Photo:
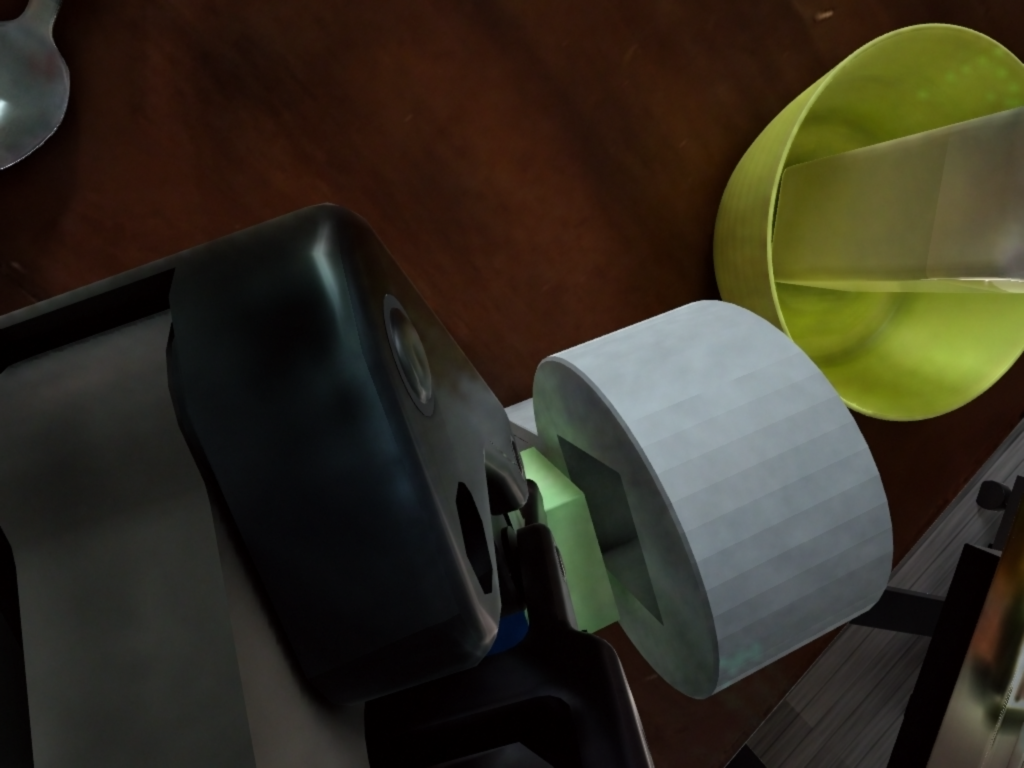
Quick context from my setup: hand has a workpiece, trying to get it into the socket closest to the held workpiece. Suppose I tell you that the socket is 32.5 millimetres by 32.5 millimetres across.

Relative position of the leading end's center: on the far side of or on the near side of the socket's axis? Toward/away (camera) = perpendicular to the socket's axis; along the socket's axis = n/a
Far side

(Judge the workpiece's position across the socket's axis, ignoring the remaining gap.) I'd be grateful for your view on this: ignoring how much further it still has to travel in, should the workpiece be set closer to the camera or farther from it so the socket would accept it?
closer

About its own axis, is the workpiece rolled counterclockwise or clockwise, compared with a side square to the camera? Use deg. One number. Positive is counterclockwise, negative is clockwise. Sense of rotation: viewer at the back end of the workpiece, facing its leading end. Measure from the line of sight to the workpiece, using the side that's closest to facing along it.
-31

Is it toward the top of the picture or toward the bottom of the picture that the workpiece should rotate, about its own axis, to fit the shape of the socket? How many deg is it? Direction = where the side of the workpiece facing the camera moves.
4° up

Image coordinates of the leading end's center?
[573, 526]

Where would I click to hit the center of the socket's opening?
[605, 521]

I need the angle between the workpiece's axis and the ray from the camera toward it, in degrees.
78

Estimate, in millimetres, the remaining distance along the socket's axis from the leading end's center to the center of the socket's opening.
3 mm

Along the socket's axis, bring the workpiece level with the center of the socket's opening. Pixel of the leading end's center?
[585, 521]
